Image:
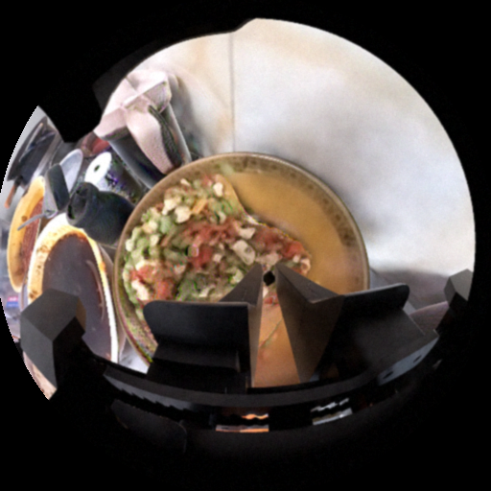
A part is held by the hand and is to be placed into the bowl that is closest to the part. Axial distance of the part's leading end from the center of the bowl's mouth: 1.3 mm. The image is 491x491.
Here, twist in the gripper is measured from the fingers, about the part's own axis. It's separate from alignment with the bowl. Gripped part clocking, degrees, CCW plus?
+33.8°
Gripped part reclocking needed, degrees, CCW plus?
-33.8°
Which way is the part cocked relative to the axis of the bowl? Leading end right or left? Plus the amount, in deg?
0.4° left
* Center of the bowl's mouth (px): [237, 277]
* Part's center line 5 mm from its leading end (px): [269, 278]
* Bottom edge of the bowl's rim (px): [238, 401]
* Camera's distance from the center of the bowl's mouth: 11.6 cm
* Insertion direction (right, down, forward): [-0.02, 0.19, 0.98]
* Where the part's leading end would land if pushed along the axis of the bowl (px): [267, 277]
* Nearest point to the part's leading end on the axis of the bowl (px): [237, 277]
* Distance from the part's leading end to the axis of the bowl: 20.0 mm
